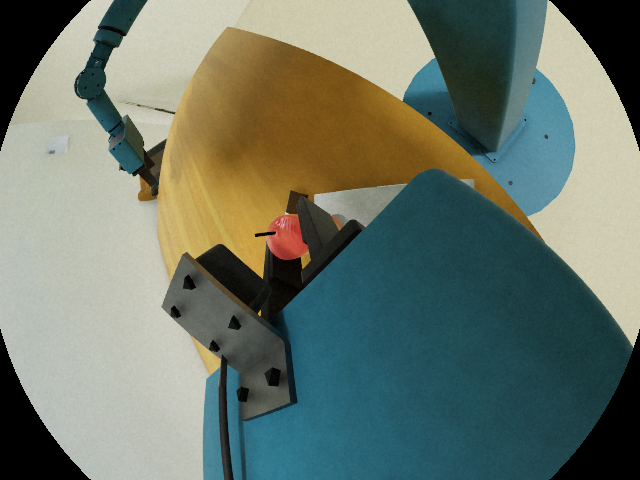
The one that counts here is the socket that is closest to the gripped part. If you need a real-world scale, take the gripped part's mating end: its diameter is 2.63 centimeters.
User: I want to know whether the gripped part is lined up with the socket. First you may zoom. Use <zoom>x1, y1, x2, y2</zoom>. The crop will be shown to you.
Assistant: <zoom>200, 130, 400, 330</zoom>
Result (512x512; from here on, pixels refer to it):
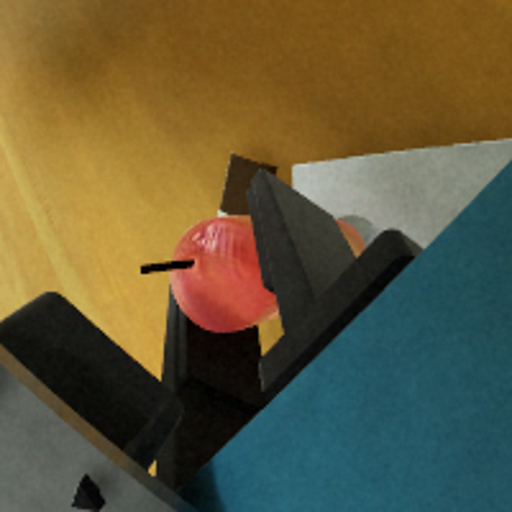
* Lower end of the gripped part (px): (329, 257)
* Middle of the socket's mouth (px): (351, 256)
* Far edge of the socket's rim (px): (318, 259)
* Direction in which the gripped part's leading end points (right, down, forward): [0.39, -0.09, 0.92]
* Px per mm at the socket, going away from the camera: 2.5
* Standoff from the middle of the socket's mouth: 3.4 mm
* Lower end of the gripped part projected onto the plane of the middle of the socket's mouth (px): (336, 257)
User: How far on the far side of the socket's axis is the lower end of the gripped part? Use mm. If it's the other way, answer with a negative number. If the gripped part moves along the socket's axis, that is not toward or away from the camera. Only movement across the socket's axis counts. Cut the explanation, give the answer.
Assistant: 6.2
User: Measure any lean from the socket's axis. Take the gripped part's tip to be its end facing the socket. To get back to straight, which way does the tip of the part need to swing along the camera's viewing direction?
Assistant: Toward the camera
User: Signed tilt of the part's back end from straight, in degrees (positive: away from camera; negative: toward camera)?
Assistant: -15°
